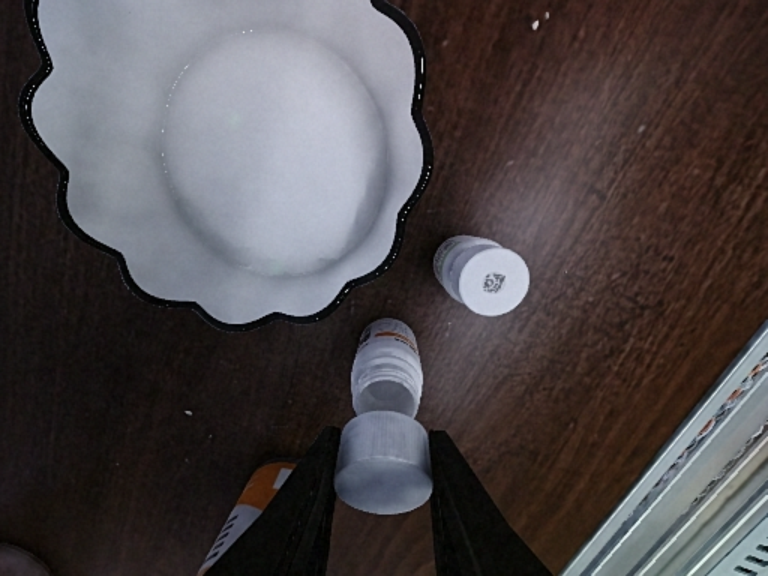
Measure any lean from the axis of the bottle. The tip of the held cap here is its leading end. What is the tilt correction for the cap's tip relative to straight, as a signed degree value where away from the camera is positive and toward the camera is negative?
+12°
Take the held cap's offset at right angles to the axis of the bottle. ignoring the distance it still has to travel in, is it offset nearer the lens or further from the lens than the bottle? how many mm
further from the lens, 3.0 mm
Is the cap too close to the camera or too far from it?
Too far
